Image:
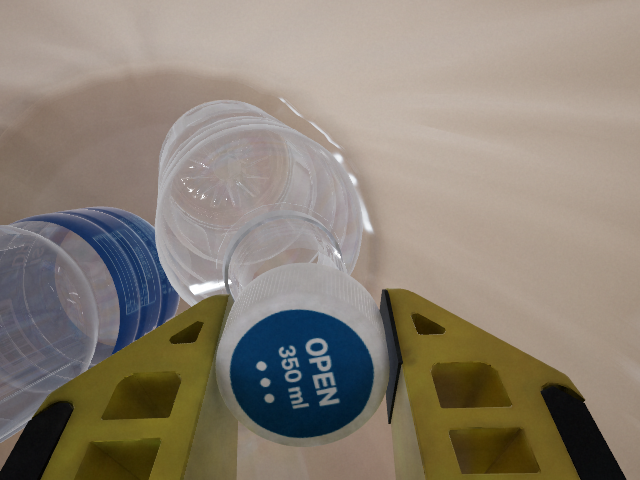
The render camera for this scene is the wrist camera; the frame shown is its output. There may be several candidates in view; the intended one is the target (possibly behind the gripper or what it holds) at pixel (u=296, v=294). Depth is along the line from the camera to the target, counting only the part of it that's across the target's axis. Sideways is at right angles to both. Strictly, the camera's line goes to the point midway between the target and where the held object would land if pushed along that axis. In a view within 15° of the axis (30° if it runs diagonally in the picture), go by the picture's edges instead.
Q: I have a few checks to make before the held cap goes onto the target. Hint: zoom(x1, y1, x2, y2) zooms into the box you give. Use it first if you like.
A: zoom(170, 140, 460, 430)
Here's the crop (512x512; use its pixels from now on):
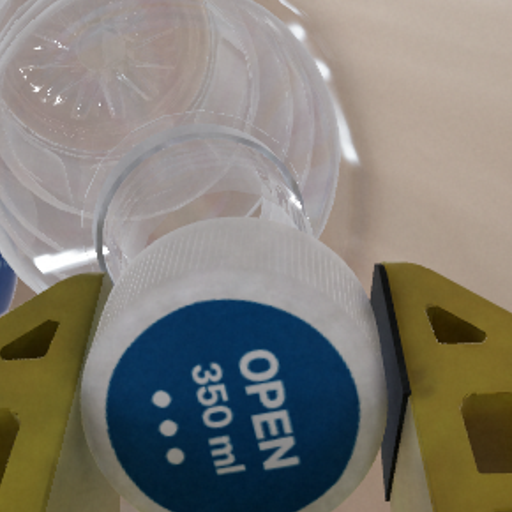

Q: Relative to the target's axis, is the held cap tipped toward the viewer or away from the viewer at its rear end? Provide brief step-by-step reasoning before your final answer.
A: Leading end at (238, 346)
10 mm back along its center line: (235, 392)
If it were straight, that would be at (261, 392)
The difference has a component of 11.2 px toward the viewer
At about 8.47 px/mm, that's 11.2 / 8.47 = 1.3 mm
Its rear end leans asin(1.3 / 10) = 7° that way, so its leading end points away from the viewer
Final answer: toward

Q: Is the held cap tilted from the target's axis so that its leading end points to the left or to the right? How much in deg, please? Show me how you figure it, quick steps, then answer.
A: Leading end at (238, 346)
10 mm back along its center line: (235, 392)
If it were straight, that would be at (261, 392)
The difference has a component of 23.2 px to the left
At about 10.02 px/mm, that's 23.2 / 10.02 = 2.3 mm
Its rear end leans asin(2.3 / 10) = 13° that way, so its leading end points to the right
Final answer: right, 13 degrees

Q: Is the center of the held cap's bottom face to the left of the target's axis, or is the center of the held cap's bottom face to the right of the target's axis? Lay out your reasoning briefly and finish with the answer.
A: Leading end at (238, 346), target at (223, 272)
Gap along the axis ≈ 20.2 mm
Pushed straight on, it lands at (202, 274)
Its miss has a component of 19.4 px to the left
Scale that way ≈ 7.81 px/mm
Offset = 19.4 / 7.81 = 2.5 mm
Final answer: left

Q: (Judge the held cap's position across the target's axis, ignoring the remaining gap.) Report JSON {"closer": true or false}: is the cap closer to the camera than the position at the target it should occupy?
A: {"closer": true}

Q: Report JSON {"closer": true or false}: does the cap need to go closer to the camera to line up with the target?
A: {"closer": false}
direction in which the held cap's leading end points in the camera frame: [0.01, -0.29, 0.96]
